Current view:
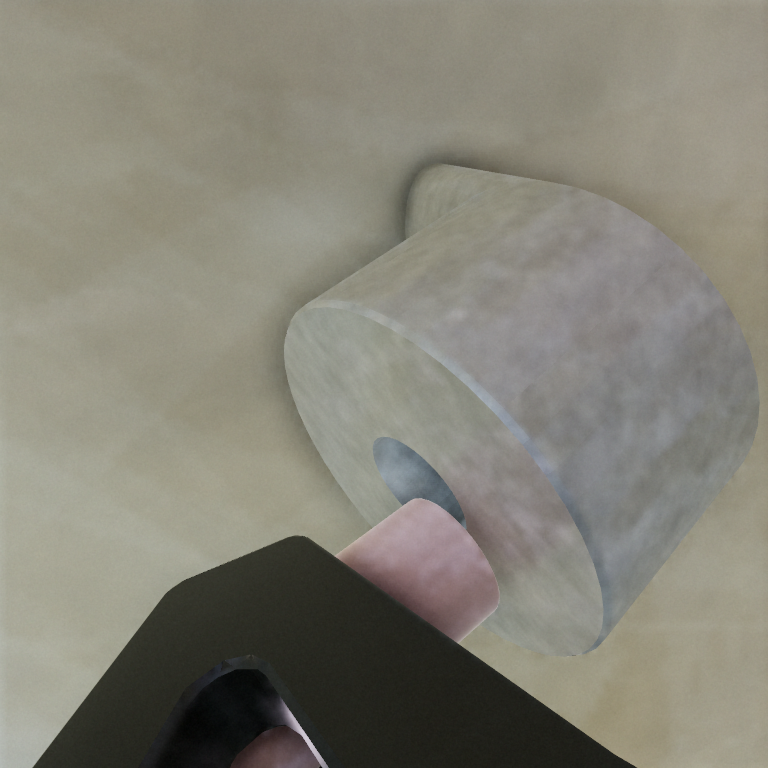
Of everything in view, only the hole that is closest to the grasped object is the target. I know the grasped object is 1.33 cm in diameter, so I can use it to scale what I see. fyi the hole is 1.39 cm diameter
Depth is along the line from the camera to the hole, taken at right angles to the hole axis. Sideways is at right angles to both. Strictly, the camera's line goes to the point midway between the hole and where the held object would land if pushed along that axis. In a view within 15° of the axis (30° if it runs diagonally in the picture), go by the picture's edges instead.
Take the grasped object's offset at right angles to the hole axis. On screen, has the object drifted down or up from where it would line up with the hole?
Down
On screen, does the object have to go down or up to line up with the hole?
Up
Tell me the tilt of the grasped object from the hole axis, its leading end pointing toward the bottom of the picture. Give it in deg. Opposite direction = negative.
5
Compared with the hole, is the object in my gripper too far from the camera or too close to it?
It's too close to the camera.
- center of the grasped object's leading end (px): (454, 551)
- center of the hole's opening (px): (417, 489)
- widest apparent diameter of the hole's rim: 132 px
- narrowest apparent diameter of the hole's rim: 48 px
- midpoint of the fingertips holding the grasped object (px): (288, 635)
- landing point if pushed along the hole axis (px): (470, 535)
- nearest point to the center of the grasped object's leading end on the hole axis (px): (401, 503)
